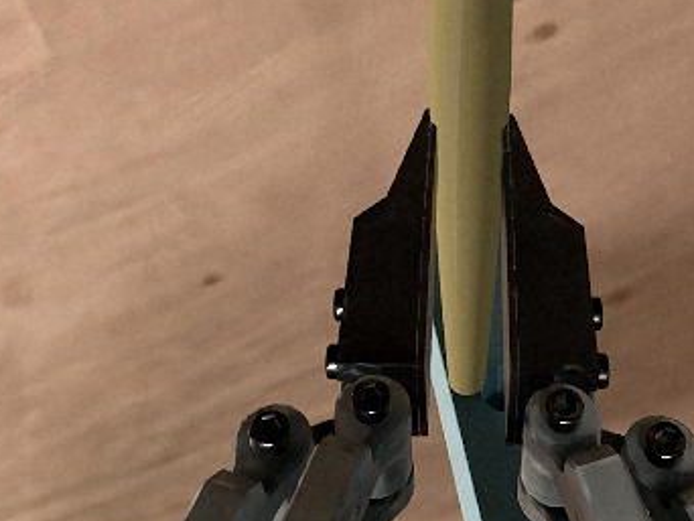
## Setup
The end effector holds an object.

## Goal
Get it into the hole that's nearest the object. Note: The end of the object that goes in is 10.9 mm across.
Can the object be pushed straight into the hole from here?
No. Swing the object's back end 4° nearer to the camera, pivoting on its leading end. Move the object 10 mm to the right and 2 mm nearer to the camera. Then push it straight in.
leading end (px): [466, 379]
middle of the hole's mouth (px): [507, 387]
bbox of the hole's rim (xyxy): [480, 362, 535, 412]
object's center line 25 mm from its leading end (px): [467, 308]
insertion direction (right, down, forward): [0.01, 0.78, 0.63]
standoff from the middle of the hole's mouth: 0 mm
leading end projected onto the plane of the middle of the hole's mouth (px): [466, 380]
